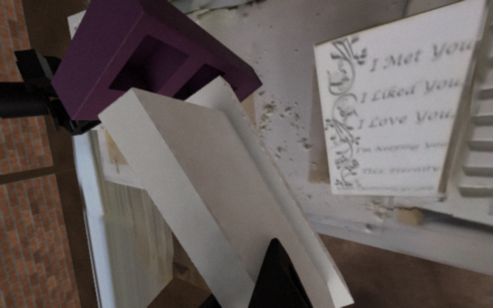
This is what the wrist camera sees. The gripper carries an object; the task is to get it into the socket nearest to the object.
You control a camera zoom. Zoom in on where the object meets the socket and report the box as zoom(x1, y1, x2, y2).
zoom(100, 50, 320, 270)
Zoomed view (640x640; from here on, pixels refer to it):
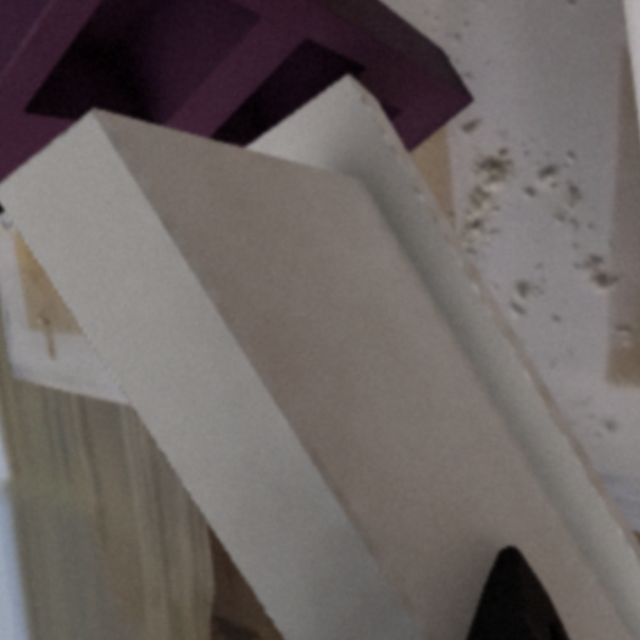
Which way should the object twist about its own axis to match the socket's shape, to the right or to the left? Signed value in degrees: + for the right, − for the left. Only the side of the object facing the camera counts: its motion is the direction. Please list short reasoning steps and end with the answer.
Across its leading end, its midline runs from [258, 159] to [363, 85]
Matched to the socket, that would run from [265, 160] to [358, 83]
So it's rolled about 12° to the right
Answer: -12
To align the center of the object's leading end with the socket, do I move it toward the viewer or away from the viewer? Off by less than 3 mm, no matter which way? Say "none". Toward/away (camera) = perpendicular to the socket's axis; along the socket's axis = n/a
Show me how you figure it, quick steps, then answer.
Leading end at [309, 123], socket at [290, 102]
Gap along the axis ≈ 9.9 mm
Pushed straight in, it lands at [295, 100]
Its miss has a component of 0.8 px away from the viewer
Scale that way ≈ 1.44 px/mm
Offset = 0.8 / 1.44 = 0.6 mm
Answer: none
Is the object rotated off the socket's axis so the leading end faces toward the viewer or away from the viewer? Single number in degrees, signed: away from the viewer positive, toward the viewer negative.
-6
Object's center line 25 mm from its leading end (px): [346, 184]
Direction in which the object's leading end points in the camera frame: [-0.51, -0.86, -0.06]
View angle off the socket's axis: 62°
